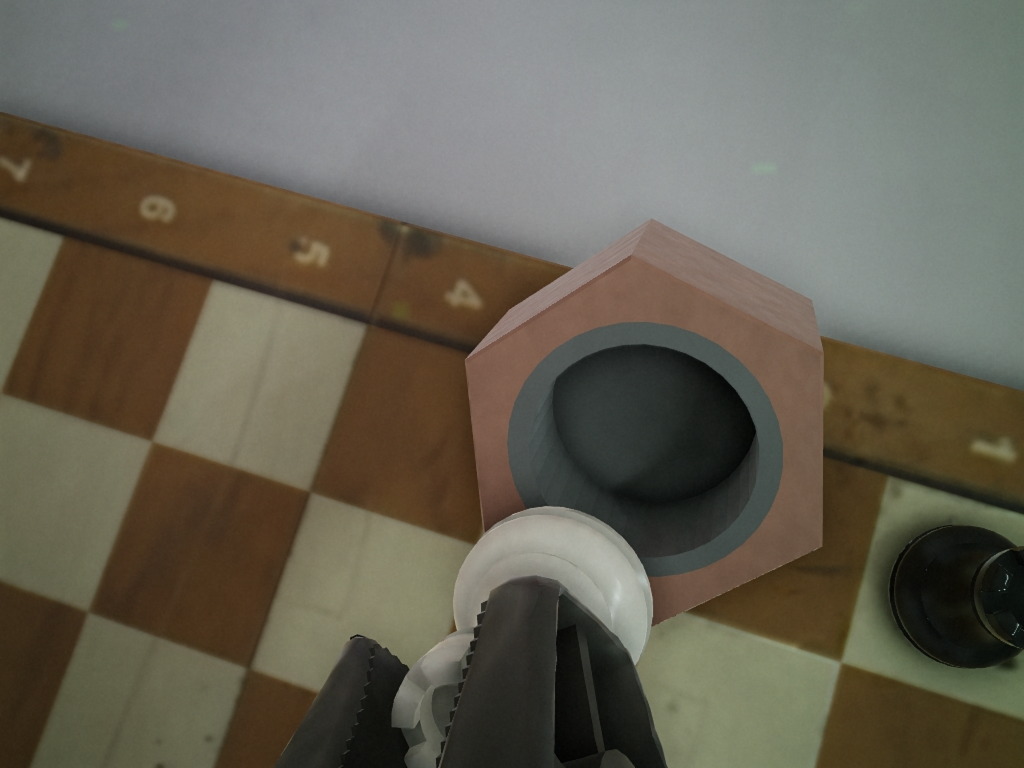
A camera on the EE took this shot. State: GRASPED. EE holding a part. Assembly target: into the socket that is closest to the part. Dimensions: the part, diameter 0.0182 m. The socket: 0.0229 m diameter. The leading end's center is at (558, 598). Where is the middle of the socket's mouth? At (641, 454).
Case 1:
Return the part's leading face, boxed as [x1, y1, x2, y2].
[467, 504, 654, 689]
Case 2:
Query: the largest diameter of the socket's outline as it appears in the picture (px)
232
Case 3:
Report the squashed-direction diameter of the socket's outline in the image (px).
210
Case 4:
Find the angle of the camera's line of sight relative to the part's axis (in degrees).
25
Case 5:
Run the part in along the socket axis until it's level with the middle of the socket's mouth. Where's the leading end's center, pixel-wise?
(578, 540)
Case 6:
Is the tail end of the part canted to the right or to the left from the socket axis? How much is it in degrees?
7° left
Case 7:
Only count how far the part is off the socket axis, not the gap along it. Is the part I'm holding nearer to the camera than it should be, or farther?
It's farther than it should be.
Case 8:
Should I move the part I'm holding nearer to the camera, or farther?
I should move it nearer.
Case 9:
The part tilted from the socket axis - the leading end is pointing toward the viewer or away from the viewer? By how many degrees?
8° away
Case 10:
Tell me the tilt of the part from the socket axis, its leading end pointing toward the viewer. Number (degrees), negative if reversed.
-8
